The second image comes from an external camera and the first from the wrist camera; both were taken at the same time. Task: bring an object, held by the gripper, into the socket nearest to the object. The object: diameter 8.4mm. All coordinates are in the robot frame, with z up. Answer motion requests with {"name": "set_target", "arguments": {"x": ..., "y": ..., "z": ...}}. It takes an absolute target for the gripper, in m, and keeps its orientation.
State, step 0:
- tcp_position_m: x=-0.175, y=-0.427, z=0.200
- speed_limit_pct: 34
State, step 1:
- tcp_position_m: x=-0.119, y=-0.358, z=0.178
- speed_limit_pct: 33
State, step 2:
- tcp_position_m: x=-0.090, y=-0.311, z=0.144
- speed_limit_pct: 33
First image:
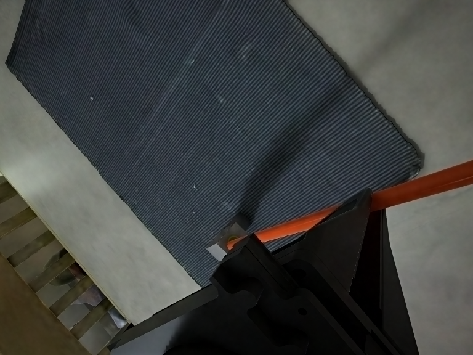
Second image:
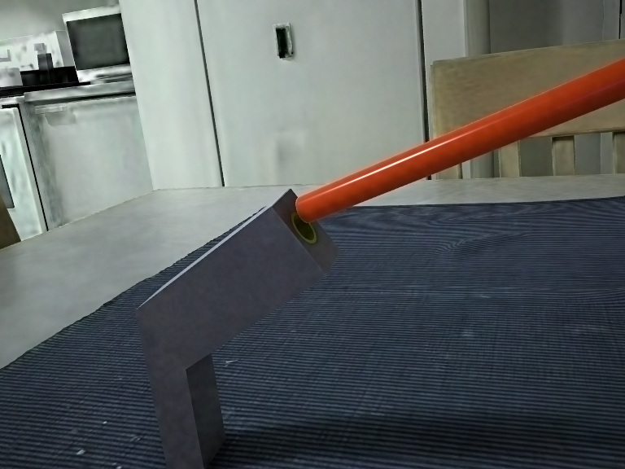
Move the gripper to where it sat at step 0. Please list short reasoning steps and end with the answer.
Now at x=-0.090, y=-0.311, z=0.144
Move by x=-0.085, y=-0.116, z=0.056
x: -0.090 - 0.085 = -0.175
y: -0.311 - 0.116 = -0.427
z: 0.144 + 0.056 = 0.200
Answer: {"name": "set_target", "arguments": {"x": -0.175, "y": -0.427, "z": 0.200}}
